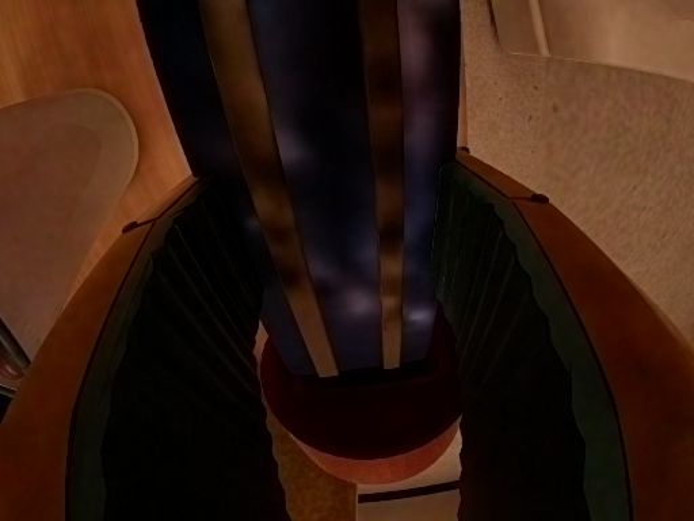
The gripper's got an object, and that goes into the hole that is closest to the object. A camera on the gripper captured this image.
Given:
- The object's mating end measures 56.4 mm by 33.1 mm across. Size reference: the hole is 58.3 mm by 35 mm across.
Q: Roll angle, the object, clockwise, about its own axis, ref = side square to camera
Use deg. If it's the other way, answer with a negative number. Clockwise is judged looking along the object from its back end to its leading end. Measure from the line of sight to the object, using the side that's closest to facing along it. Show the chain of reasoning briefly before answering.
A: Across its leading end, its midline runs from (291, 346) to (420, 330)
Square to the camera, that would run from (291, 349) to (420, 327)
So it's rolled about 3° clockwise
So: 3
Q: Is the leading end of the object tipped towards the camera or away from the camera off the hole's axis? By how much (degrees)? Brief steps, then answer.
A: Leading end at (356, 339)
50 mm back along its center line: (341, 252)
If it were straight, that would be at (338, 245)
The difference has a component of 7.2 px towards the camera
At about 2.0 px/mm, that's 7.2 / 2.0 = 3.6 mm
Its back end leans asin(3.6 / 50) = 4° that way, so its leading end points away from the camera
So: Away, 4°
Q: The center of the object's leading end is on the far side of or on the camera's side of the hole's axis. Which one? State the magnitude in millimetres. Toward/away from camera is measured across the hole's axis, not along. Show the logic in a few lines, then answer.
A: Leading end at (356, 339), hole at (368, 349)
Gap along the axis ≈ 9.3 mm
Pushed straight in, it lands at (358, 351)
Its miss has a component of 0.4 px towards the camera
Scale that way ≈ 1.86 px/mm
Offset = 0.4 / 1.86 = 0.2 mm
So: Camera's side, 0.2 mm
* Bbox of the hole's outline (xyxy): [302, 310, 441, 390]
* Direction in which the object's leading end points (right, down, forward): [0.11, 0.71, 0.70]
